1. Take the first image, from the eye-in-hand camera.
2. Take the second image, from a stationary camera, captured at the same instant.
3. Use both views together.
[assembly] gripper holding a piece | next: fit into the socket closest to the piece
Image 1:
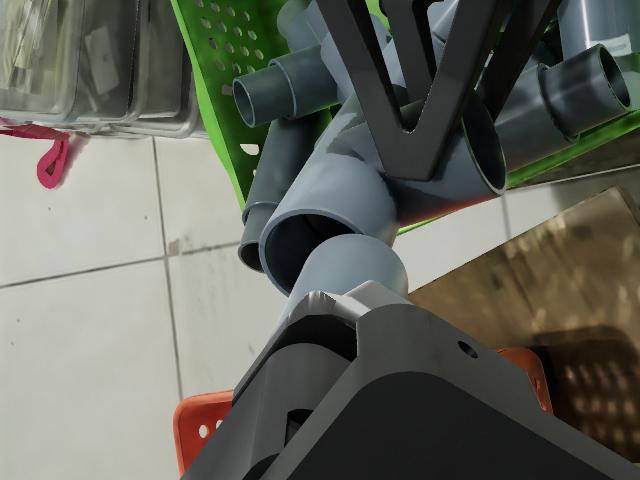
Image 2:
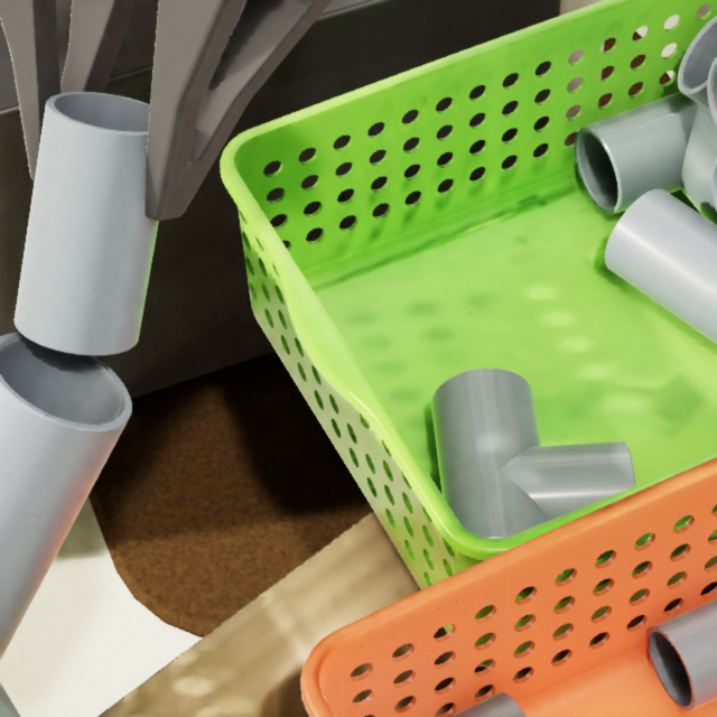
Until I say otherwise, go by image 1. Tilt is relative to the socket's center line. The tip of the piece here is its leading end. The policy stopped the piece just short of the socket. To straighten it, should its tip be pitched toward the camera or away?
Its tip should be pitched toward the camera.

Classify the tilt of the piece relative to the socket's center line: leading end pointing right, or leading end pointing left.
Left
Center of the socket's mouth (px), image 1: [318, 262]
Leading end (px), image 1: [354, 284]
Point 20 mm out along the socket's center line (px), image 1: [297, 303]
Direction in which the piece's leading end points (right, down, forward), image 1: [0.15, -0.33, 0.93]
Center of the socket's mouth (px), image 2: [60, 379]
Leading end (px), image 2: [76, 329]
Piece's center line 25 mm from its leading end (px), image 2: [91, 235]
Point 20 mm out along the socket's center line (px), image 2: [93, 314]
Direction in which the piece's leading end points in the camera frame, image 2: [-0.20, 0.91, 0.38]
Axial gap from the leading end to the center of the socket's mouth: 7 mm
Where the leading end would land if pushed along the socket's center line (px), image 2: [65, 352]
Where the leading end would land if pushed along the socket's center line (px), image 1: [360, 269]
